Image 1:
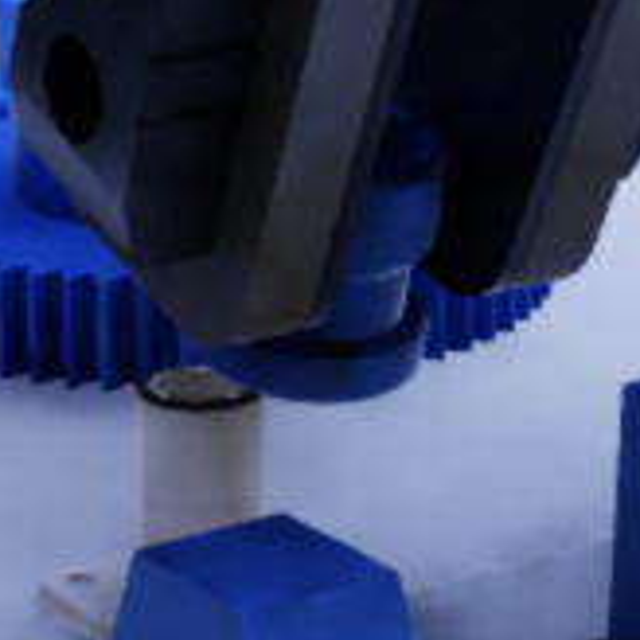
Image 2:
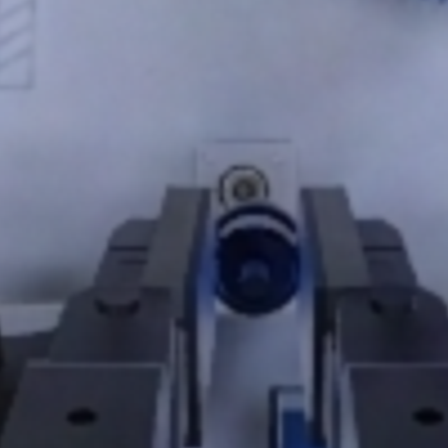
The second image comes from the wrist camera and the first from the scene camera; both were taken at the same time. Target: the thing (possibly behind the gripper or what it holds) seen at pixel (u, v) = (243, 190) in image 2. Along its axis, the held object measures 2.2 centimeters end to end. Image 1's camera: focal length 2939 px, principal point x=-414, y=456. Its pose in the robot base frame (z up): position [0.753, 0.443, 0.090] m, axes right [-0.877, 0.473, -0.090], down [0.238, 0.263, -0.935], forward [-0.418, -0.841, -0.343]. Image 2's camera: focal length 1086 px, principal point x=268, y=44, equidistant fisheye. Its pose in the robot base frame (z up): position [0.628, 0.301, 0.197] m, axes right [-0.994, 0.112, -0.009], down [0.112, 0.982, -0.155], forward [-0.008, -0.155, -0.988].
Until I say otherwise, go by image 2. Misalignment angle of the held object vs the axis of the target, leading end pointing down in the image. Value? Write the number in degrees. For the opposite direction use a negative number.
-13.2
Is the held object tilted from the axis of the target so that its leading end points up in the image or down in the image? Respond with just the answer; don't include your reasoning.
up
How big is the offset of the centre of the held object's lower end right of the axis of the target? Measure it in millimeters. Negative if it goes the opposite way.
2.1
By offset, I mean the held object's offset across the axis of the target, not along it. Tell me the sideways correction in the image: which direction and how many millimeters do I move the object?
Left, 2.1 mm
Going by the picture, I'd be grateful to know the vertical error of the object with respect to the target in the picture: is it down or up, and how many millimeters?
Down, 8.5 mm
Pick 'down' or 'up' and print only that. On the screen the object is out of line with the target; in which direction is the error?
down
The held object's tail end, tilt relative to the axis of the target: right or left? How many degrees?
right, 0.5°
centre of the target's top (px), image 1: x=201, y=382
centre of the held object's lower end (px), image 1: x=302, y=350
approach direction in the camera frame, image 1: [0.09, 0.93, 0.34]
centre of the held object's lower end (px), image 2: x=256, y=244
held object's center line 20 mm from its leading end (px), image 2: x=254, y=281
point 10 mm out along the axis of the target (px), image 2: x=241, y=189
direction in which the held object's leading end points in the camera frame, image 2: [0.00, -0.08, 1.00]
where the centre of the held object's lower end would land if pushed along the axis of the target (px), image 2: x=256, y=243
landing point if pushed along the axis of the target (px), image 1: x=302, y=411
